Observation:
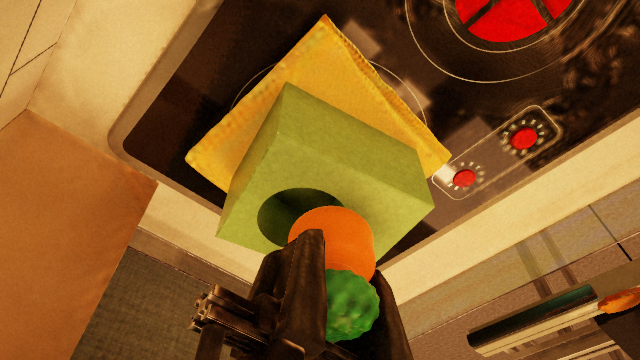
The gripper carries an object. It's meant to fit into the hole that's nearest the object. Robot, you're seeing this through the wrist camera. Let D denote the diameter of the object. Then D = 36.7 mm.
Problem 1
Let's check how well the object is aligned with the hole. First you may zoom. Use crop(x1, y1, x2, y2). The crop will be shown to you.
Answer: crop(210, 130, 430, 350)
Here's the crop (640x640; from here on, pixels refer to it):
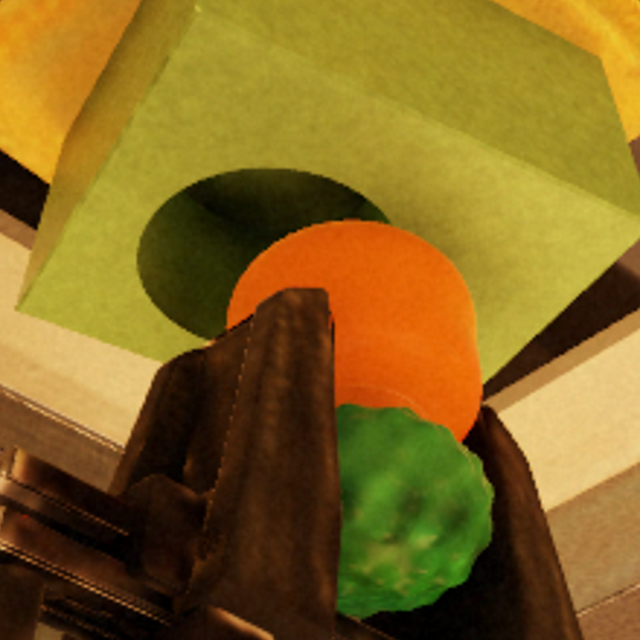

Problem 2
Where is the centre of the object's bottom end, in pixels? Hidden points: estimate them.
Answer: (350, 296)

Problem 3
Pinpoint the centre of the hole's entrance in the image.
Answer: (270, 268)

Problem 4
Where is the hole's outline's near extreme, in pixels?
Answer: (269, 167)

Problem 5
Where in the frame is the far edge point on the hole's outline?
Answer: (272, 355)

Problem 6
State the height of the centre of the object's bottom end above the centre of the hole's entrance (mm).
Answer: 1.0 mm

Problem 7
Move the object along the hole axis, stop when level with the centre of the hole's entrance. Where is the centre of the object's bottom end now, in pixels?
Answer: (350, 291)

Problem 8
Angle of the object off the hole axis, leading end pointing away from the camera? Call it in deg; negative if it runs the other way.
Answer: 1

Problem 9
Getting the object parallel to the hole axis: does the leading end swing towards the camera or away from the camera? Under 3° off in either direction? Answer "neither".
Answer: neither

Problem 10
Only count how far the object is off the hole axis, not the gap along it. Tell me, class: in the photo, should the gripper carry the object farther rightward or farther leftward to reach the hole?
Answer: It should carry it farther leftward.

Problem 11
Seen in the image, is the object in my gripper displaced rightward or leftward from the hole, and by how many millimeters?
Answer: Rightward, 12.1 mm

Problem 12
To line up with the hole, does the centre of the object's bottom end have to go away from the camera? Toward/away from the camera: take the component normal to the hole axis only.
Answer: No

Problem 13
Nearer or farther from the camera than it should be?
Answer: farther
